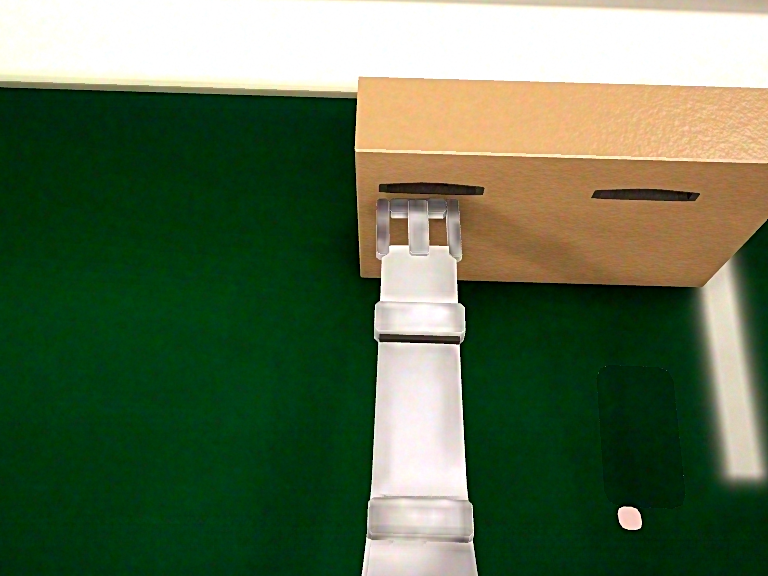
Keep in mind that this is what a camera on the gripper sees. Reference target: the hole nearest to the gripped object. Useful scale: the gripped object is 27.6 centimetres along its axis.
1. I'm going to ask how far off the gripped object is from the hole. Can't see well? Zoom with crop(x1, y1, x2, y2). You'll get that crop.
crop(220, 100, 620, 500)
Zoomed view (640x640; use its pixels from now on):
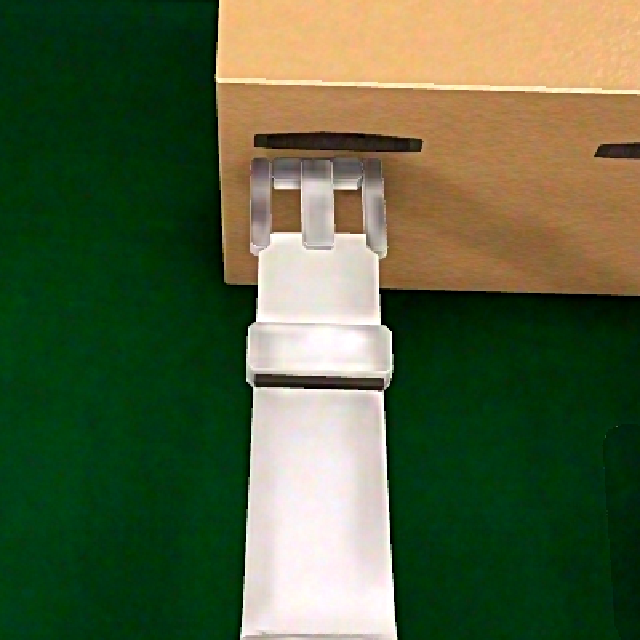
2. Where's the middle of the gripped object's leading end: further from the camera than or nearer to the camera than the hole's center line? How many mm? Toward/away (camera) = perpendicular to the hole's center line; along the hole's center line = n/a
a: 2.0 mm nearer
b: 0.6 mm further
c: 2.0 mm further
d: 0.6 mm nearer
c
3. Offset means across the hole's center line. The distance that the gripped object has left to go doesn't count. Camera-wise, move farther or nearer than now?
Nearer
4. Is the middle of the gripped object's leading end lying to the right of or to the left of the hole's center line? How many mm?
3.3 mm left
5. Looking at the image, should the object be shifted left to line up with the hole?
No
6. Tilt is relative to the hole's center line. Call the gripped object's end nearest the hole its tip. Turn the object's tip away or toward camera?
toward
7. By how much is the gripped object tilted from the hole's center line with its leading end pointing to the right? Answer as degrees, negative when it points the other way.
0
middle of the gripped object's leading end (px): [317, 158]
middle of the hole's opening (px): [338, 141]
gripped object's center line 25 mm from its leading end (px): [314, 290]
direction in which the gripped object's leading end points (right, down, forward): [0.04, -0.84, 0.55]
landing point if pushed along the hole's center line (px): [317, 148]
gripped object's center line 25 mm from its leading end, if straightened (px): [315, 305]
